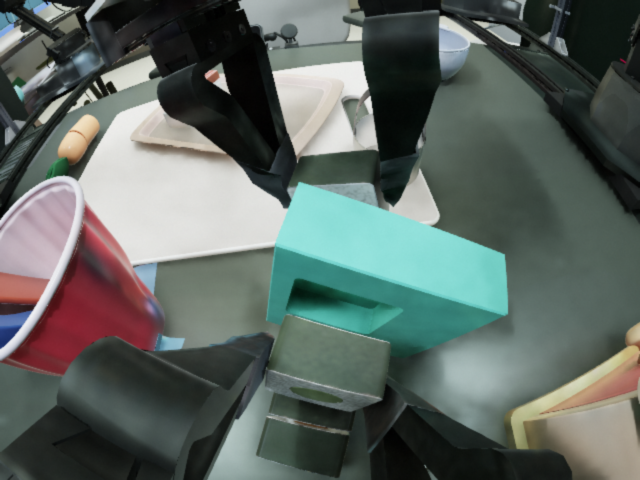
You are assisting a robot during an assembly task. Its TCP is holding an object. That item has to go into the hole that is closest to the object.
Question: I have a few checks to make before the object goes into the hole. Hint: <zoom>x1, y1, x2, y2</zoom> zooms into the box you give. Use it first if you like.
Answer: <zoom>240, 240, 450, 450</zoom>
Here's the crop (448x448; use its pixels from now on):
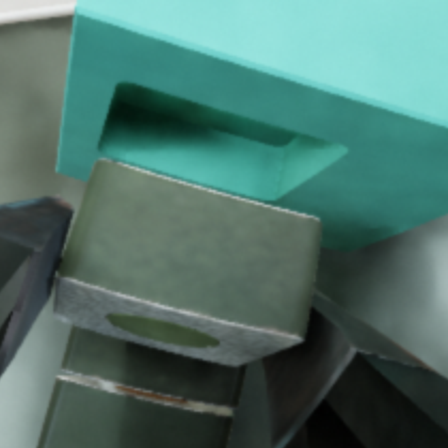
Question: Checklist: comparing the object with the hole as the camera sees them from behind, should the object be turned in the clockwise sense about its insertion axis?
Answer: Yes
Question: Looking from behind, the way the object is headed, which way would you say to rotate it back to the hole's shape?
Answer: Clockwise.
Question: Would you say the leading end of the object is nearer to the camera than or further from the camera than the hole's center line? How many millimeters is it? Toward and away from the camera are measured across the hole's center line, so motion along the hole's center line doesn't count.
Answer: 0 mm
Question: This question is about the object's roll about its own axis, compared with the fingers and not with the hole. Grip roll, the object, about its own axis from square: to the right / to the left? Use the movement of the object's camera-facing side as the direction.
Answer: Left
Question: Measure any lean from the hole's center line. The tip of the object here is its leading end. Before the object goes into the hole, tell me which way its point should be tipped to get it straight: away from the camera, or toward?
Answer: Toward
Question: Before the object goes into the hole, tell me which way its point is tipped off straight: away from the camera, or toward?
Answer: Away
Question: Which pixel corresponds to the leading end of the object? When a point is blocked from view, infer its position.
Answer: (190, 219)
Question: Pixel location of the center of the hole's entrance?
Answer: (208, 152)
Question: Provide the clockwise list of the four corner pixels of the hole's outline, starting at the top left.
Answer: (118, 77), (353, 148), (272, 202), (96, 151)
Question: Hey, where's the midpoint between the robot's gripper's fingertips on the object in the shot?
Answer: (171, 274)
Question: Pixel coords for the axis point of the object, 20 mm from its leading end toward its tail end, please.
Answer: (163, 326)
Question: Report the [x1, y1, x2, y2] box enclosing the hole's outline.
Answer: [96, 77, 353, 202]
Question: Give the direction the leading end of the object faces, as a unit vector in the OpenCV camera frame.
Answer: [0.23, -0.74, 0.63]
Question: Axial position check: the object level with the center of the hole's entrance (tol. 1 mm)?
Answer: No
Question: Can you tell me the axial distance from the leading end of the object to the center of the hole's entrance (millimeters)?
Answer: 13 mm
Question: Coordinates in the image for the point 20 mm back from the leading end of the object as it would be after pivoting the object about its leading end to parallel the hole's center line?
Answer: (162, 327)
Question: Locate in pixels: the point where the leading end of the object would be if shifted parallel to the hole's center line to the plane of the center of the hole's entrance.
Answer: (206, 151)
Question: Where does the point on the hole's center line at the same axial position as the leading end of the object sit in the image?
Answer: (192, 219)
